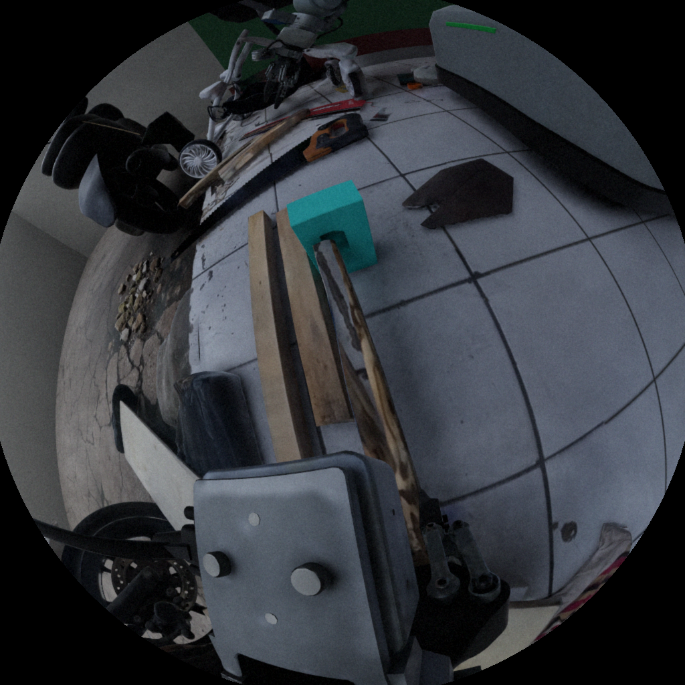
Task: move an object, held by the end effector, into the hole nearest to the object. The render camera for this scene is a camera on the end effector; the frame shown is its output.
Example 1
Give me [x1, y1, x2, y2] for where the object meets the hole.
[210, 200, 400, 390]
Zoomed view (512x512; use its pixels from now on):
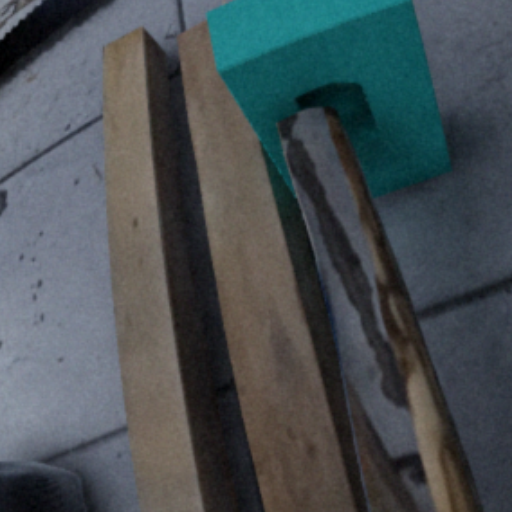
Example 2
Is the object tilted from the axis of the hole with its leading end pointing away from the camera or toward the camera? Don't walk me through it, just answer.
toward
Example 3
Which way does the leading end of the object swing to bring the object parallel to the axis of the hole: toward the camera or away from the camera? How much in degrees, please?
away, 3°
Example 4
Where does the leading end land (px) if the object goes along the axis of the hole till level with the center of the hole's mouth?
[313, 128]
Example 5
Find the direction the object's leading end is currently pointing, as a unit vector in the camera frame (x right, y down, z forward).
[-0.27, -0.91, 0.31]
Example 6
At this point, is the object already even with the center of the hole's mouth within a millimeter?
no
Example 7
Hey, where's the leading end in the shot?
[316, 137]
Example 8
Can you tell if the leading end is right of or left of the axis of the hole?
left
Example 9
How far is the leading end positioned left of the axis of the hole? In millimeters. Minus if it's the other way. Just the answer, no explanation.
9.4
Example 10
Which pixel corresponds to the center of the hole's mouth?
[338, 119]
